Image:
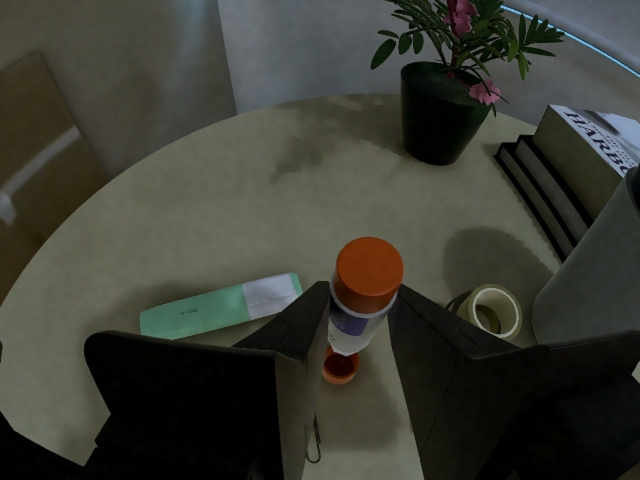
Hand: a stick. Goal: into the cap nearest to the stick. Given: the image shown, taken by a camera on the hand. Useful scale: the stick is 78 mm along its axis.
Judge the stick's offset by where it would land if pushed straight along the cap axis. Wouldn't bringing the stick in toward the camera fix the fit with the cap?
Yes
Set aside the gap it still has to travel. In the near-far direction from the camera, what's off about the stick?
It's too far from the camera.
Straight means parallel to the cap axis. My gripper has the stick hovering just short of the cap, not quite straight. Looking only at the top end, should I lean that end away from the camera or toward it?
Away from the camera.
